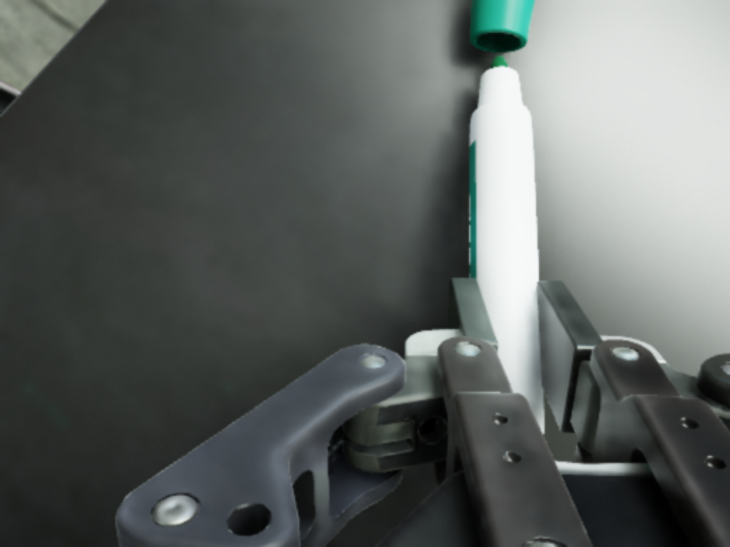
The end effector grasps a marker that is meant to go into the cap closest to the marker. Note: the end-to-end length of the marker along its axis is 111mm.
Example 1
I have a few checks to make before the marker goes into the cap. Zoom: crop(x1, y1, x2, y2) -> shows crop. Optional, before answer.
crop(440, 0, 650, 210)
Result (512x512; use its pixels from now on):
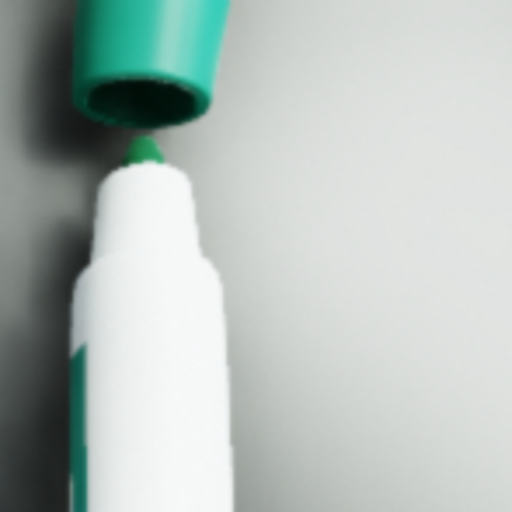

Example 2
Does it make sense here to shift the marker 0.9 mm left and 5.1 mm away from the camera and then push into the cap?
No. That move goes the wrong way. Tilt the marker's rear end 7° left and 17° away from the camera, pivoting on its leading end. Move the marker 0.9 mm left and 5.1 mm towards the camera. Then guide it straight in.

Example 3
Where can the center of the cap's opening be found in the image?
[140, 103]

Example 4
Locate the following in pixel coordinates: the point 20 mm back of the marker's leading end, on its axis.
[145, 280]

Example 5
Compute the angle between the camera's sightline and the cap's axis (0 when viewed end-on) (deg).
67

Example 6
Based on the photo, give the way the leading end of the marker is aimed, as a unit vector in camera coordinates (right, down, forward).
[0.05, -0.94, 0.34]

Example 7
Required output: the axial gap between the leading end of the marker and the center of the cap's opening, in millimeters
2.7

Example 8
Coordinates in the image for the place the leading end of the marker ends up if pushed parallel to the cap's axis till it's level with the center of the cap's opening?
[145, 121]

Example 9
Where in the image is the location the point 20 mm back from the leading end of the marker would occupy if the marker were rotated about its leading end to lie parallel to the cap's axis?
[120, 300]
